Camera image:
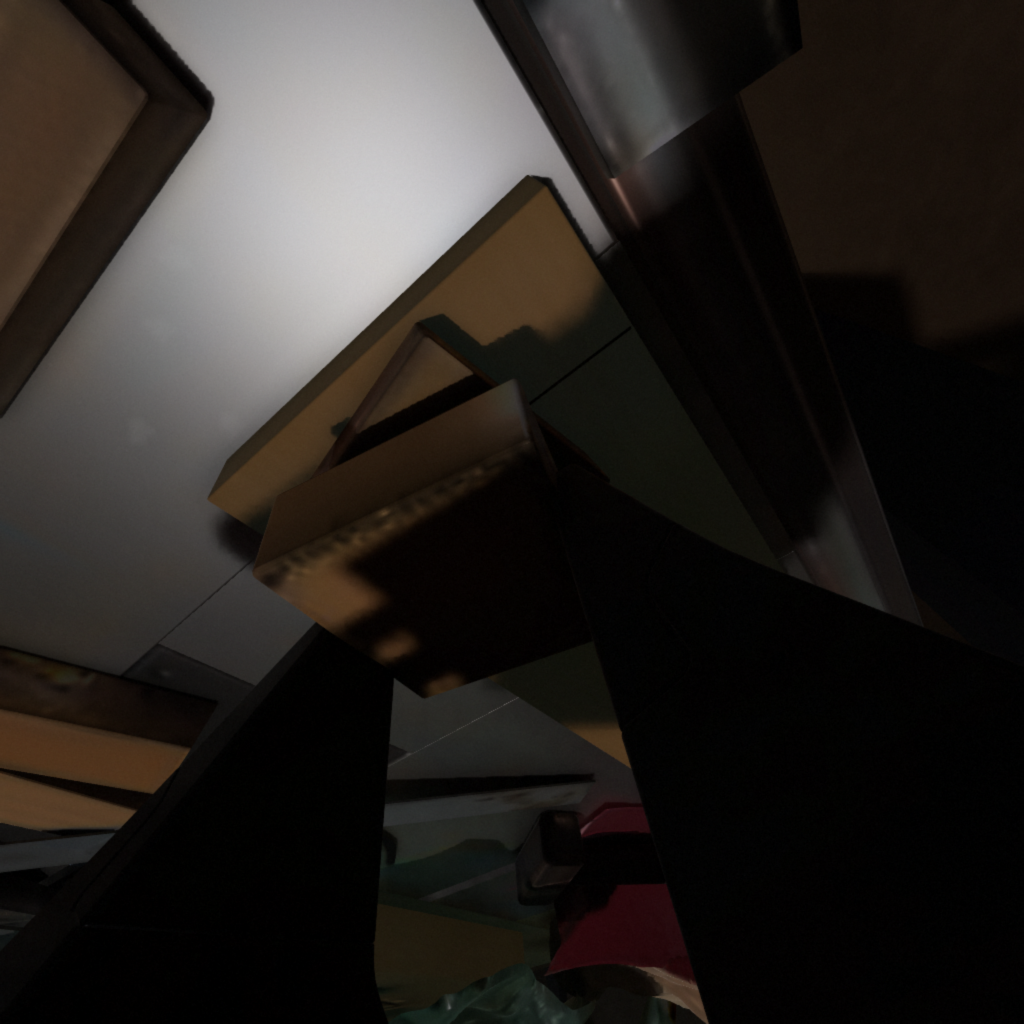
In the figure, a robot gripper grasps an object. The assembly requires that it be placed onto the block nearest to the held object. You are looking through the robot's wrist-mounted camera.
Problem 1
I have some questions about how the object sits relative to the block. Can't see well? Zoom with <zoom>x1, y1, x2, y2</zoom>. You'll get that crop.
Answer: <zoom>150, 90, 710, 650</zoom>
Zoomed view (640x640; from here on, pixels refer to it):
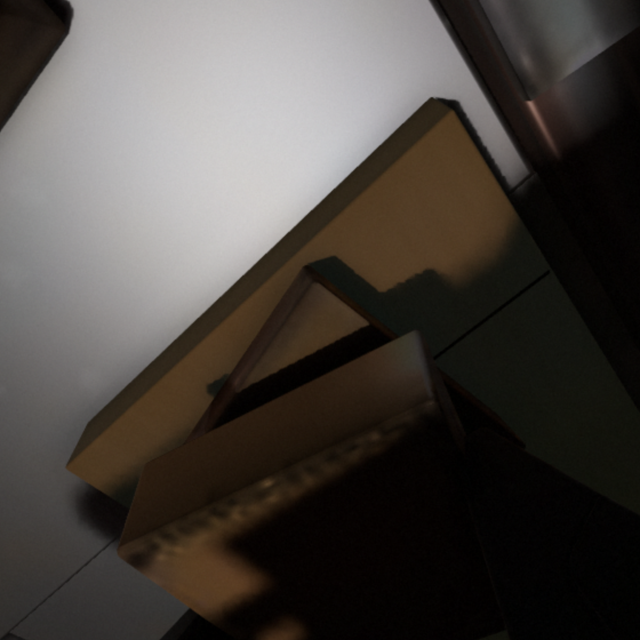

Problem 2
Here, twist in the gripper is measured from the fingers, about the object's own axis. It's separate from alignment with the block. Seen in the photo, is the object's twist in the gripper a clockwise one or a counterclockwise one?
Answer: It's a clockwise twist.

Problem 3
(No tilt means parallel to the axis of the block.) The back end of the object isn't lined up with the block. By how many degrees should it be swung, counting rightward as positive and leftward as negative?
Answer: -2°

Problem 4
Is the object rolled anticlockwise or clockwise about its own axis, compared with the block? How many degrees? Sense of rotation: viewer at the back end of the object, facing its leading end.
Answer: 26° clockwise

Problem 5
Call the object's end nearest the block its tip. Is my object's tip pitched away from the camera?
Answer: No.

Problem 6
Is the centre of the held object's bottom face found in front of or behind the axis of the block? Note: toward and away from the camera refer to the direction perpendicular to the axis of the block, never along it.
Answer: Behind

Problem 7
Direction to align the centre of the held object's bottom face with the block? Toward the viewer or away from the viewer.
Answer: Toward

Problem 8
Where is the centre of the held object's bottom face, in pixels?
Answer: [351, 503]

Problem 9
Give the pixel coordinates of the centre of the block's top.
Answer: [351, 466]

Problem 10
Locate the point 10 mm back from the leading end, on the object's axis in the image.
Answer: [351, 544]

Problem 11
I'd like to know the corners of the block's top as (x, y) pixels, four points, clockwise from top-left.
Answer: [315, 279], [529, 446], [374, 587], [170, 485]

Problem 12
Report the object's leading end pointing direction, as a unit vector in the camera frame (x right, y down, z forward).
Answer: [-0.11, -0.61, 0.78]

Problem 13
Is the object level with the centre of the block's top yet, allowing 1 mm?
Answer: No

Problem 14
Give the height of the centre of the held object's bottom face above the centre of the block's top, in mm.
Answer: 9.2

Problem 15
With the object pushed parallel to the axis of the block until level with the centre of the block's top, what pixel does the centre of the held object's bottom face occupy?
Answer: [351, 472]

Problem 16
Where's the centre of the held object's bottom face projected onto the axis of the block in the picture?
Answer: [350, 497]
